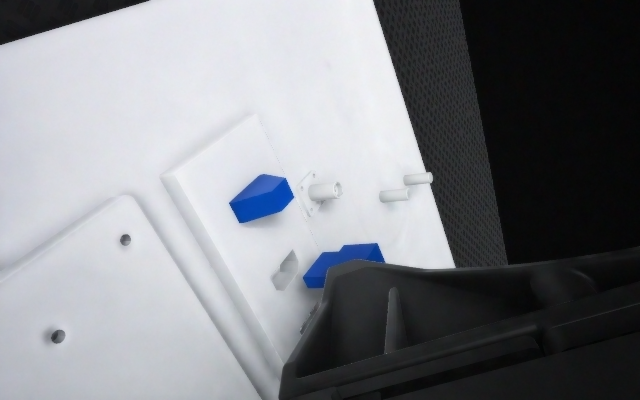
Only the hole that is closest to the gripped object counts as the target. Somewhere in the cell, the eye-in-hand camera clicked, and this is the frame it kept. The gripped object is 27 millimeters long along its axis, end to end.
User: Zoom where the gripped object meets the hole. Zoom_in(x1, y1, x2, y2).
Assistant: zoom_in(230, 220, 340, 330)
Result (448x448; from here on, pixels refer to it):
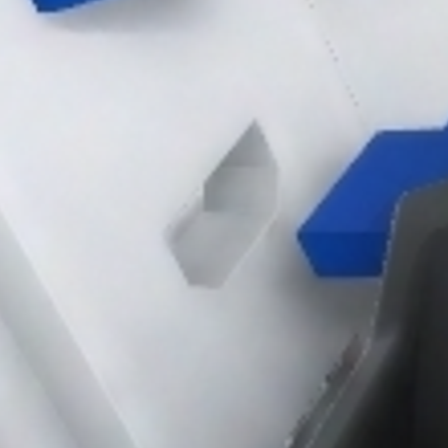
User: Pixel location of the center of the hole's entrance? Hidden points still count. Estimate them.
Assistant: (231, 212)
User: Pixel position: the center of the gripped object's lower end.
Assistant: (354, 213)
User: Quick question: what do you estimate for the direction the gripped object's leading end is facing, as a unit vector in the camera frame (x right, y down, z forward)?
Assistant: [-0.78, 0.11, 0.61]
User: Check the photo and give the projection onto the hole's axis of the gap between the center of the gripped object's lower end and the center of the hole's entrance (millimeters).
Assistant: 12
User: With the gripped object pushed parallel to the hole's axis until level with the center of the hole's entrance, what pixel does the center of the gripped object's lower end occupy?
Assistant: (264, 212)
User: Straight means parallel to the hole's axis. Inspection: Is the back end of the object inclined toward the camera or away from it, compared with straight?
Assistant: The back end is inclined 3° toward the camera.
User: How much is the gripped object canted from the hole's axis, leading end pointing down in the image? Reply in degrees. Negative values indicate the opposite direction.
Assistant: 1
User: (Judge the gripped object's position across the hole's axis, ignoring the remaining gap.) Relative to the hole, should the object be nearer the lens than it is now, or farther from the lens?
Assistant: Nearer
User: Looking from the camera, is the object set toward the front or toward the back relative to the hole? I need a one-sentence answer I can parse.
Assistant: It is set toward the back.
